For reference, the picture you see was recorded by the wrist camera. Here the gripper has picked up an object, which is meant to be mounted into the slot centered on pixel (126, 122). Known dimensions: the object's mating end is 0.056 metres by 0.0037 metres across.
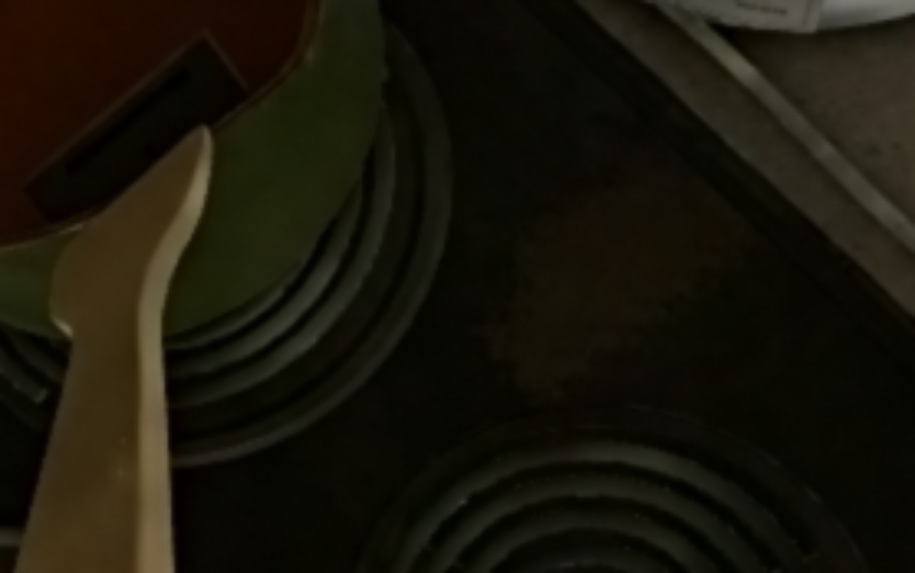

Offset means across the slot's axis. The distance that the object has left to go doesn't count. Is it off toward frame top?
No

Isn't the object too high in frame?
No

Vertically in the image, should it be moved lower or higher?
Higher

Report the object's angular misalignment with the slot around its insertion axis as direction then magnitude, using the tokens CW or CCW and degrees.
CCW 3

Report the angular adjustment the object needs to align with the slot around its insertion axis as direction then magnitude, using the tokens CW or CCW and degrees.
CW 3

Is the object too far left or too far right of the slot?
right

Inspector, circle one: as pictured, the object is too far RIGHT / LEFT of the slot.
Right

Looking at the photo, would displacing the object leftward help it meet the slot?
Yes
